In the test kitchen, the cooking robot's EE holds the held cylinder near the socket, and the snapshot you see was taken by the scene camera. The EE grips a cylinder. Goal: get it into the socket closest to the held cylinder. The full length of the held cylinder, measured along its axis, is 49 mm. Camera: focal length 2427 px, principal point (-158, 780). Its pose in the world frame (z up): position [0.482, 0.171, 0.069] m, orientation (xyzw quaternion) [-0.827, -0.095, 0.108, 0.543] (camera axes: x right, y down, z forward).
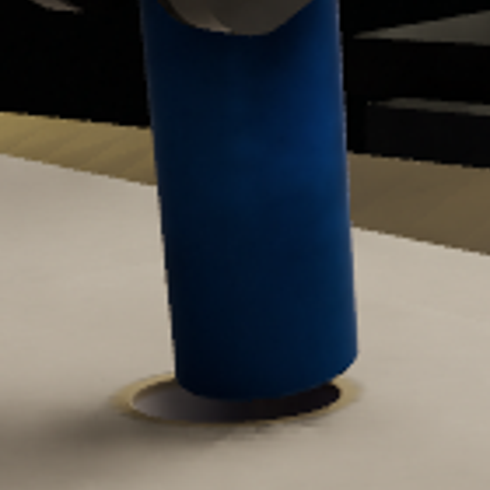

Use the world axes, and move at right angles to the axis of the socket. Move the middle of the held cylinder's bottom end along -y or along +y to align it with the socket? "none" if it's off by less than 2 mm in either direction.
+y

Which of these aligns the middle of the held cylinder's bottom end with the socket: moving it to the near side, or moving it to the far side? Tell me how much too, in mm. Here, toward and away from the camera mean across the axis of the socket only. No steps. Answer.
Far side, 3.4 mm

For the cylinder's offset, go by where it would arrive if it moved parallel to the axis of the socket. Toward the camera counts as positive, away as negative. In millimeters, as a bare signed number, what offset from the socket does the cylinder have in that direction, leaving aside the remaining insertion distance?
3.4

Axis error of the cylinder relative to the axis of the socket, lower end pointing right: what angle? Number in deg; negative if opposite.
4

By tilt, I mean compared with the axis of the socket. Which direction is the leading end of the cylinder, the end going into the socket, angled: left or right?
right

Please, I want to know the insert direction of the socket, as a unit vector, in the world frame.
[0.00, 0.00, -1.00]

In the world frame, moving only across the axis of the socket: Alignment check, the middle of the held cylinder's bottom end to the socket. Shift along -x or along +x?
-x

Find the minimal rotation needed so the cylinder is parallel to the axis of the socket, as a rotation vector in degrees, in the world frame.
[-6, 3, 0]

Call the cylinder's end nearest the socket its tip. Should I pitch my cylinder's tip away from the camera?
No.

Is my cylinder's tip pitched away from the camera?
Yes.

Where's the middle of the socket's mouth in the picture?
(235, 394)

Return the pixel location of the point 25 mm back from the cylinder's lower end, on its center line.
(242, 75)

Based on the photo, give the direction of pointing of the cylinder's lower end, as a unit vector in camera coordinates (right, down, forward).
[0.16, 0.87, 0.46]

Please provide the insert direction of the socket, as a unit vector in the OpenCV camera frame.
[0.08, 0.92, 0.39]

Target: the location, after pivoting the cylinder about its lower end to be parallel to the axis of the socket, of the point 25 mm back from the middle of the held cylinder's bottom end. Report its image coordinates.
(264, 67)

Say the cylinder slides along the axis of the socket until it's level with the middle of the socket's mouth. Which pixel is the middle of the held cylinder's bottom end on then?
(267, 403)
